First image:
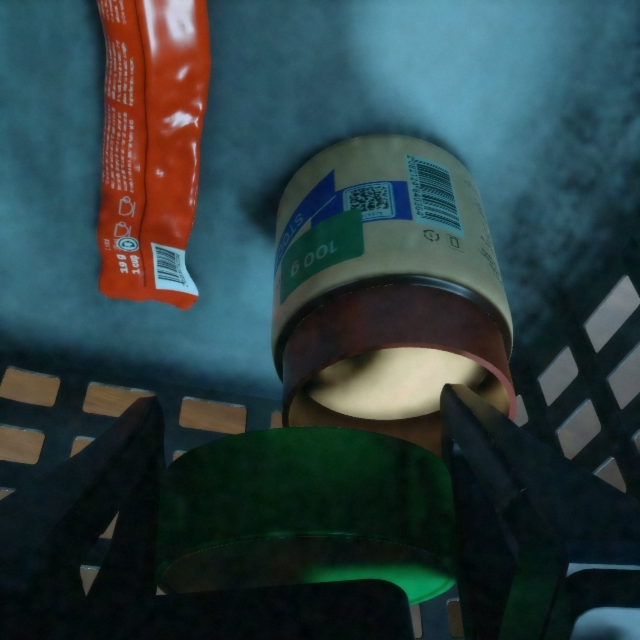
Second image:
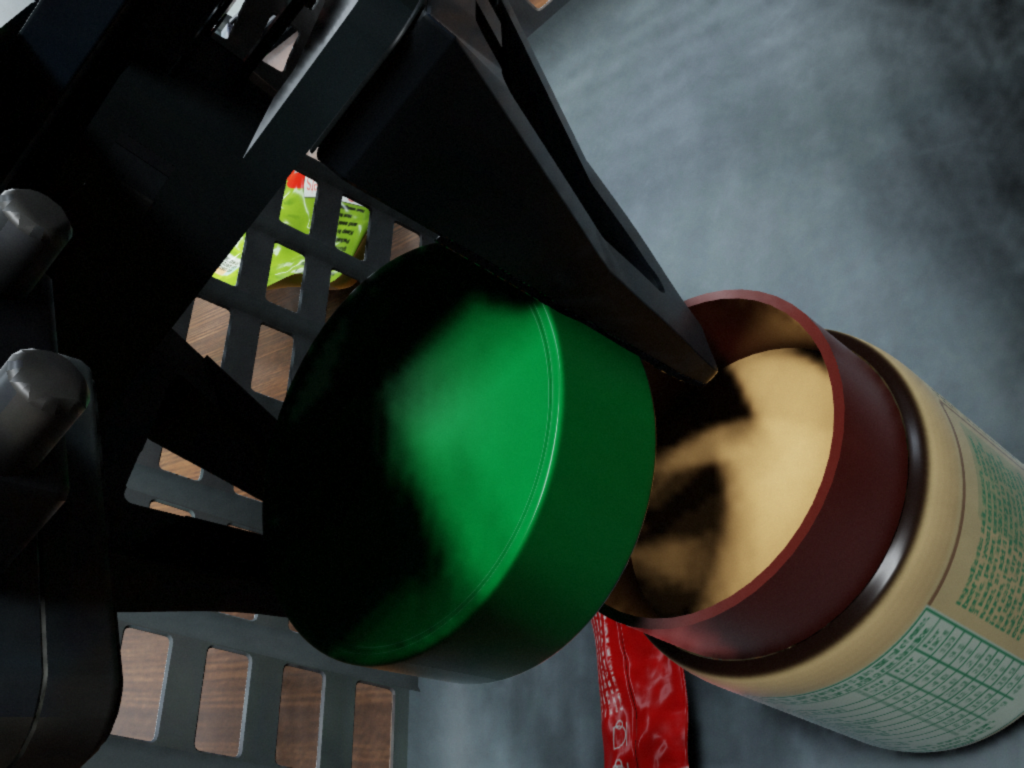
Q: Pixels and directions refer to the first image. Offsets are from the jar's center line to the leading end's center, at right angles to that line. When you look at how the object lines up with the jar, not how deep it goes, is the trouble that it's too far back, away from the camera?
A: No
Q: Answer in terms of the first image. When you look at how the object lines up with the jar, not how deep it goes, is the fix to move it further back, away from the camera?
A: Yes
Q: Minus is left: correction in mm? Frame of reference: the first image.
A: 22.8 mm
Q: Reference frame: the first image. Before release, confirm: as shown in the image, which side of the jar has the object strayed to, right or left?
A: Left
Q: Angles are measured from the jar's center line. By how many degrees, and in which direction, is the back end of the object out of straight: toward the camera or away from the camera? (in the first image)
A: 9°, away from the camera
